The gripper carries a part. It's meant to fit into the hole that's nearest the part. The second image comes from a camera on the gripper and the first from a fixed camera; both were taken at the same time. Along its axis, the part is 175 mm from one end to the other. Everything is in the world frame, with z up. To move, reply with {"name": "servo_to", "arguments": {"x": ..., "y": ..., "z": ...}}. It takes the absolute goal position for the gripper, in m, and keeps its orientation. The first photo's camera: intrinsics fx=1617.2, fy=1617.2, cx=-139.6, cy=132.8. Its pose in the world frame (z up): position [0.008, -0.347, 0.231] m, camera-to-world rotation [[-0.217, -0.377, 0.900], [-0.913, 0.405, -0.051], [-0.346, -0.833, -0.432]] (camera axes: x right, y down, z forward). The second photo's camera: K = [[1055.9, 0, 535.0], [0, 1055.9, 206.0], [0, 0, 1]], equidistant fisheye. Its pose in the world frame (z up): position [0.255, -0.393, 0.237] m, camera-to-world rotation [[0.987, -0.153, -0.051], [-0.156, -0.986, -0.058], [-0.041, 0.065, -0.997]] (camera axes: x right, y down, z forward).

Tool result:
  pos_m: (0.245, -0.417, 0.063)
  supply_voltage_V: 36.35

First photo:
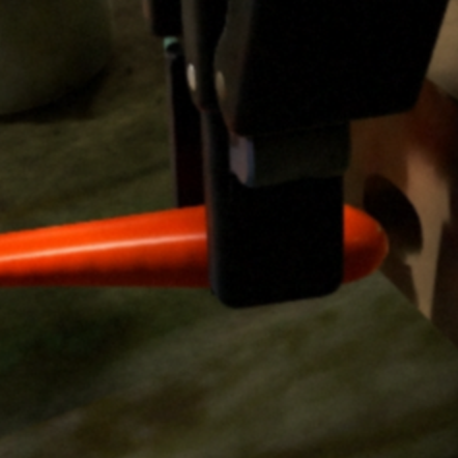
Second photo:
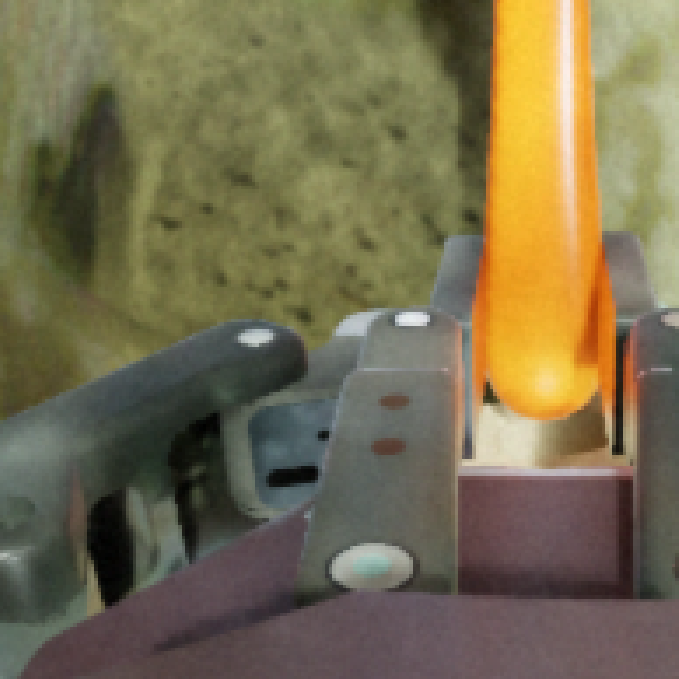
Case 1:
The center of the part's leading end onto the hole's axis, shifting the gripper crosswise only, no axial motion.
{"name": "servo_to", "arguments": {"x": 0.247, "y": -0.418, "z": 0.066}}
